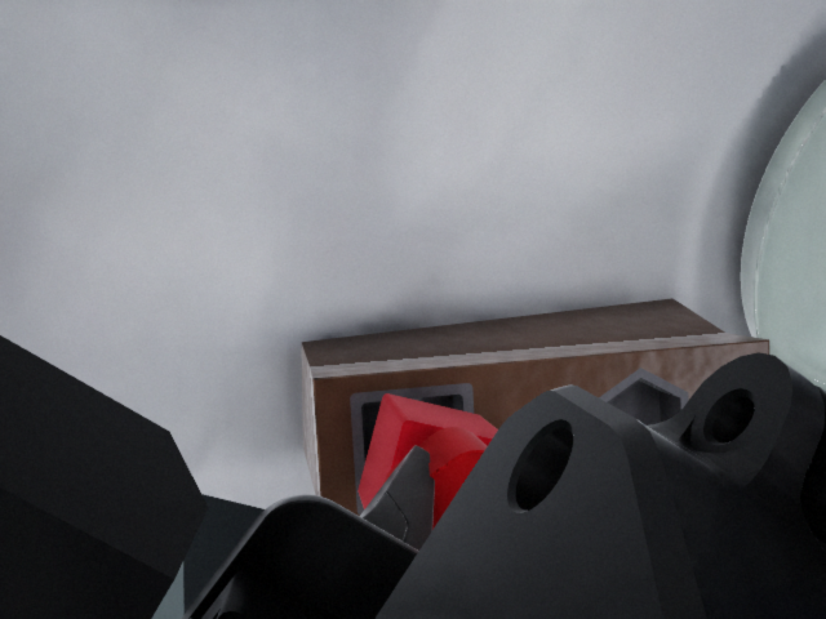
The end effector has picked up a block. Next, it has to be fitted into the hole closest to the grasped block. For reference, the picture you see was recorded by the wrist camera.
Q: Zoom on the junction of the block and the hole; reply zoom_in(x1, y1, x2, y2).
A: zoom_in(350, 330, 540, 520)
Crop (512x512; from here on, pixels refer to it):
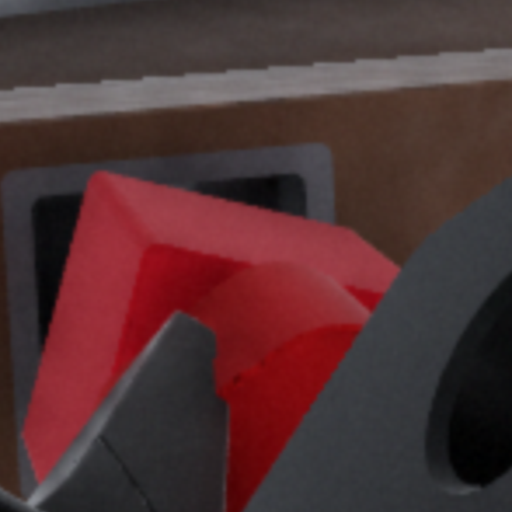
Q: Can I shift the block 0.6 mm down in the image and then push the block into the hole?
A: No. Roll the block 18° counterclockwise, as seen from its back end. Then make that move, and guide it straight in.
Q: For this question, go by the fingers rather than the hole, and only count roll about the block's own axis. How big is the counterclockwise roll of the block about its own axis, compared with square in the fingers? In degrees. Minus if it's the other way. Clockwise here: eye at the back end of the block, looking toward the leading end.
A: +18
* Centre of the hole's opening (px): [177, 321]
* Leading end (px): [190, 335]
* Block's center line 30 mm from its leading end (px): [250, 419]
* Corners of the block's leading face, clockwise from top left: [90, 167], [357, 230], [286, 497], [18, 443]
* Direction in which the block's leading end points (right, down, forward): [-0.18, -0.07, 0.98]
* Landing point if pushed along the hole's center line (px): [176, 316]
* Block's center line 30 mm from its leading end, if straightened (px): [249, 417]
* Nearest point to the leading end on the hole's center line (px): [190, 340]
